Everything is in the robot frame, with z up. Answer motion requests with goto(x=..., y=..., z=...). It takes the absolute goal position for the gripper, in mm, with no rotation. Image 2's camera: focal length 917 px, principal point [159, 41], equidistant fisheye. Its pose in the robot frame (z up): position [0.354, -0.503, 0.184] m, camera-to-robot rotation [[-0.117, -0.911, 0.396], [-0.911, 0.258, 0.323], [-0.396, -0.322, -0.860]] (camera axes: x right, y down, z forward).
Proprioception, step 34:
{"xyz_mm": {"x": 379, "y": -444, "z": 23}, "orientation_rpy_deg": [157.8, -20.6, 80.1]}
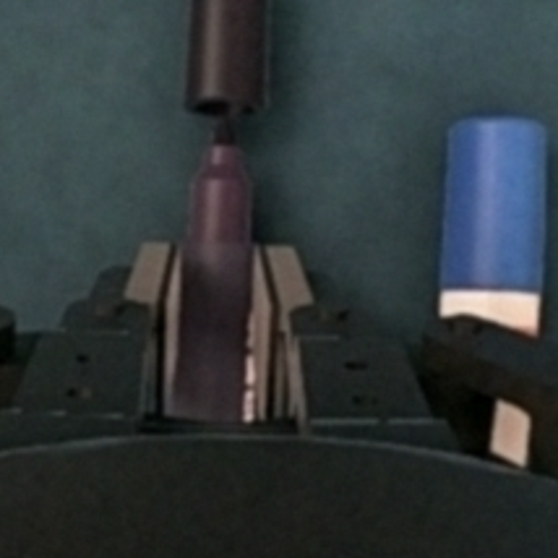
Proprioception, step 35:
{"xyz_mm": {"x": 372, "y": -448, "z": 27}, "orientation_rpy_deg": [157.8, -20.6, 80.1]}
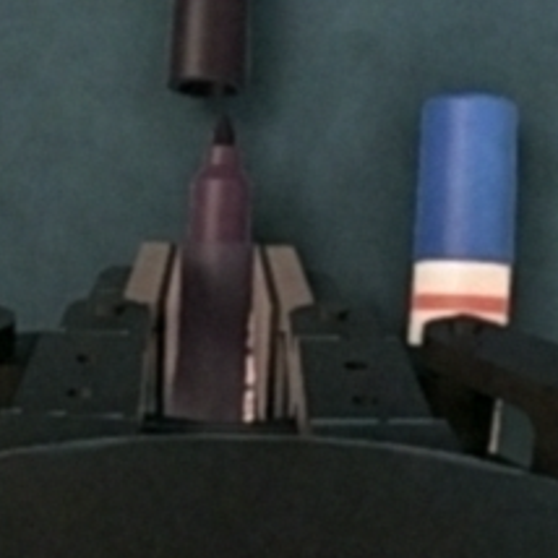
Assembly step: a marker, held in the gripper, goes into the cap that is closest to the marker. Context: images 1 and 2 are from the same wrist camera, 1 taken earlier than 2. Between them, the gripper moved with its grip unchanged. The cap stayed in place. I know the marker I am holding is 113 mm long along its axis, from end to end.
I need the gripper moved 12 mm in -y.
goto(x=372, y=-460, z=27)
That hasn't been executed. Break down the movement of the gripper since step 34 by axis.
{"x": -7, "y": -4, "z": 4}
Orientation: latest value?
[157.8, -20.6, 80.1]
